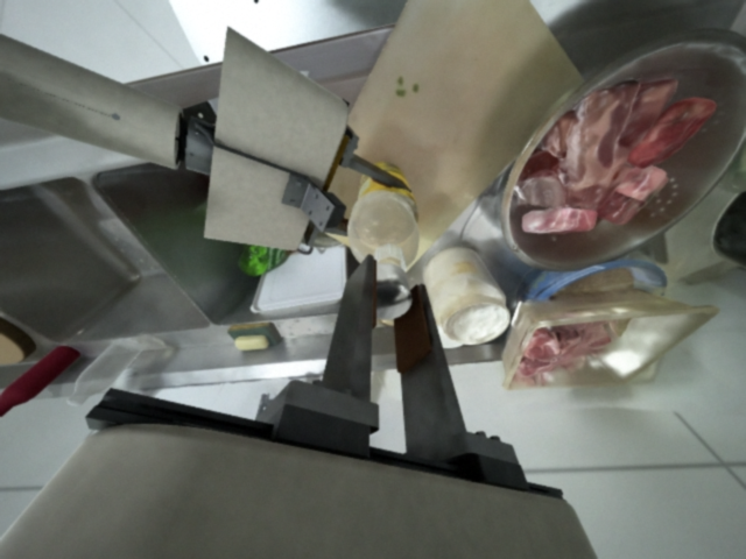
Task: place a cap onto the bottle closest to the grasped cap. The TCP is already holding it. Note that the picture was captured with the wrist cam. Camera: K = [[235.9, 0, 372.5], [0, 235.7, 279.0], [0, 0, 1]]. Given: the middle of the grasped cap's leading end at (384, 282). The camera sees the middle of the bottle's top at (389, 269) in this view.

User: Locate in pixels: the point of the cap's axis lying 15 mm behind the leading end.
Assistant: (385, 298)
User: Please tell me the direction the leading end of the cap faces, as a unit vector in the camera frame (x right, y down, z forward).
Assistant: [-0.01, -0.62, 0.79]
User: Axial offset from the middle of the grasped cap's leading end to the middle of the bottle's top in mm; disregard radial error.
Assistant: 20.6 mm
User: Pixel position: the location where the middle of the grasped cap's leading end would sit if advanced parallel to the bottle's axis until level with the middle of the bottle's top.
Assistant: (383, 263)
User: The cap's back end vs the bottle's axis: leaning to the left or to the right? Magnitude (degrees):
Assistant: 1° right
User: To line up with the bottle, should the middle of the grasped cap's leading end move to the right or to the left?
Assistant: Right
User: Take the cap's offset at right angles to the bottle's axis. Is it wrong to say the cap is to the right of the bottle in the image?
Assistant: Yes
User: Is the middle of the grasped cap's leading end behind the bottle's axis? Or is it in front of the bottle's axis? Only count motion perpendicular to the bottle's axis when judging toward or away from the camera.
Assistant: In front
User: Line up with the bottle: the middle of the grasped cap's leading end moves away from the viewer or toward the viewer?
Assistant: Away
